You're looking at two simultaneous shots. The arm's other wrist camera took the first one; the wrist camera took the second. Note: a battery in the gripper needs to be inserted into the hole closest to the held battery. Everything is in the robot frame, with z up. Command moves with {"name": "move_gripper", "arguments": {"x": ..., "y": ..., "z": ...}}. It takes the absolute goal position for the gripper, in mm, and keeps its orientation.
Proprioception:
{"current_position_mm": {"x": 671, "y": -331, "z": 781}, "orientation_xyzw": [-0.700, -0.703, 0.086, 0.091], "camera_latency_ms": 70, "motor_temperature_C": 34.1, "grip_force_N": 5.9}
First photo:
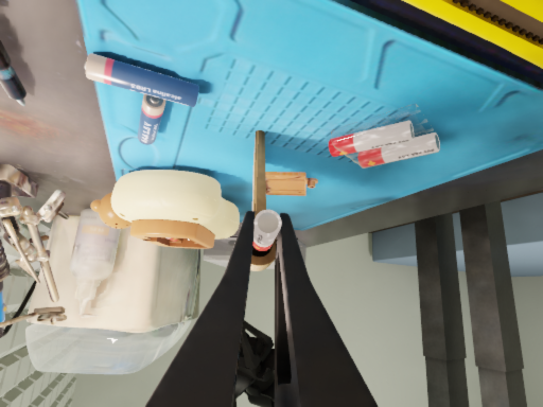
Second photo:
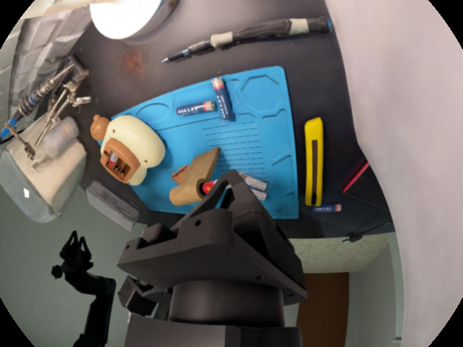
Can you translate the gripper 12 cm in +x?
{"name": "move_gripper", "arguments": {"x": 791, "y": -331, "z": 781}}
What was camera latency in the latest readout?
70 ms
